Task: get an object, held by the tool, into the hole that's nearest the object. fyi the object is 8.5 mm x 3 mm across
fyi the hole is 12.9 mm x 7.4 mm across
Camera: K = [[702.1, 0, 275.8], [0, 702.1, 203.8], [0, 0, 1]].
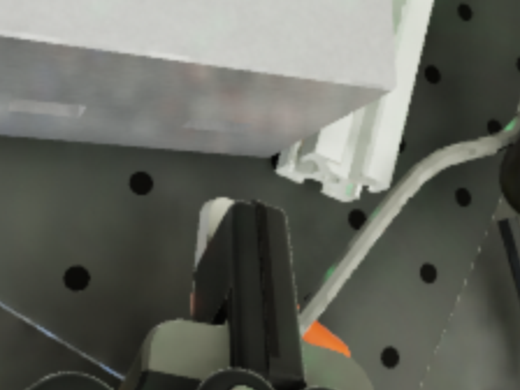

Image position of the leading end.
(223, 199)

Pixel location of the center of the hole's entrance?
(217, 125)

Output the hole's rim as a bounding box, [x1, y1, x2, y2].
[181, 117, 253, 133]

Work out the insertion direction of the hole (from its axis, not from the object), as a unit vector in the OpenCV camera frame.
[-0.03, -0.98, 0.17]

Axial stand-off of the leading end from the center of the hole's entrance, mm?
15.6 mm

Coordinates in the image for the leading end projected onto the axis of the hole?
(218, 200)

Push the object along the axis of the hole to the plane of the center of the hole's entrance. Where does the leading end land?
(222, 124)

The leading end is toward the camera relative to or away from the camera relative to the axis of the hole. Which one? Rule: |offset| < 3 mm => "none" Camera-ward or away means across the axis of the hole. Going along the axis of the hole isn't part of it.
none

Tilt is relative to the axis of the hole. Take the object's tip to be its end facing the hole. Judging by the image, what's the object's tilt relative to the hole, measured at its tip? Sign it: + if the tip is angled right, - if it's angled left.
6°

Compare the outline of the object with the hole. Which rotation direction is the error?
Clockwise

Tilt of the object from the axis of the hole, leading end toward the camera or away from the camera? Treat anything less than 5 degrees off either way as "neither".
away
